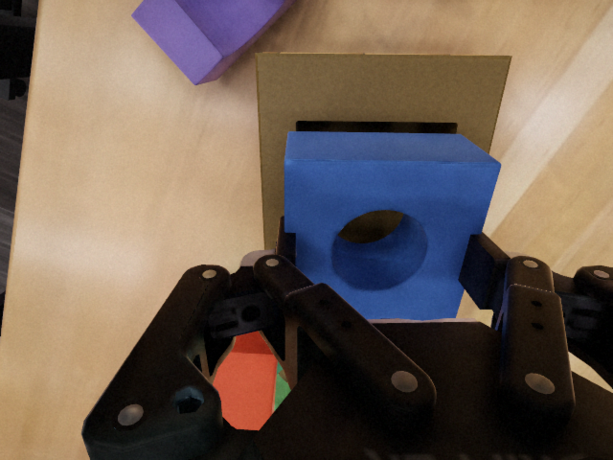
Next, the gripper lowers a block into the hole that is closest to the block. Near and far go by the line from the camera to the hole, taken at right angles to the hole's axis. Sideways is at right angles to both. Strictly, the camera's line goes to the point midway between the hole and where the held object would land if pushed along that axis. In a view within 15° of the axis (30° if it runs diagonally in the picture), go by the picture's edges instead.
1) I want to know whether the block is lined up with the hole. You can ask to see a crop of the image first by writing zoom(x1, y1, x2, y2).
zoom(230, 0, 600, 370)
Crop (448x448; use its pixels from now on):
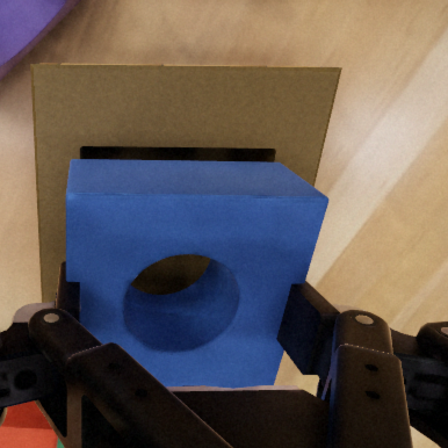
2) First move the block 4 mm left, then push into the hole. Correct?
Not yet. That move goes the wrong way. Tilt the block's rear end 4° closer to the camera, pivoting on its leading end. Shift the block 4 mm right. Then push it straight in.
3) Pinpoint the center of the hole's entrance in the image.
(169, 239)
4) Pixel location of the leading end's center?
(165, 254)
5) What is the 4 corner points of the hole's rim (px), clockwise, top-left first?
(79, 145), (276, 148), (244, 317), (79, 315)
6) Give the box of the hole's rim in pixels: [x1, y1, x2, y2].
[79, 145, 276, 317]
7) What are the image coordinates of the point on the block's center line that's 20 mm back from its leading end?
(174, 280)
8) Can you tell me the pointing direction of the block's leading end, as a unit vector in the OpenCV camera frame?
[-0.02, -0.50, 0.87]
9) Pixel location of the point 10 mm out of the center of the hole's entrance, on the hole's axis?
(172, 248)
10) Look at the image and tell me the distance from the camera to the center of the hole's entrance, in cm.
19.1 cm
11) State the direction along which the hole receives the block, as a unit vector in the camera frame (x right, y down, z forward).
[0.01, -0.44, 0.90]
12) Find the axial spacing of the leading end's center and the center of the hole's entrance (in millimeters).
14
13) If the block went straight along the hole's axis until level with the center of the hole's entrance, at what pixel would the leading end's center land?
(160, 241)
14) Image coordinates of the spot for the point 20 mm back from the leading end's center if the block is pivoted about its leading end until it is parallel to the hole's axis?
(172, 277)
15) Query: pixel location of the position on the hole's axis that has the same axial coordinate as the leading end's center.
(174, 252)
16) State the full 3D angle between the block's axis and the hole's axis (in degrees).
4
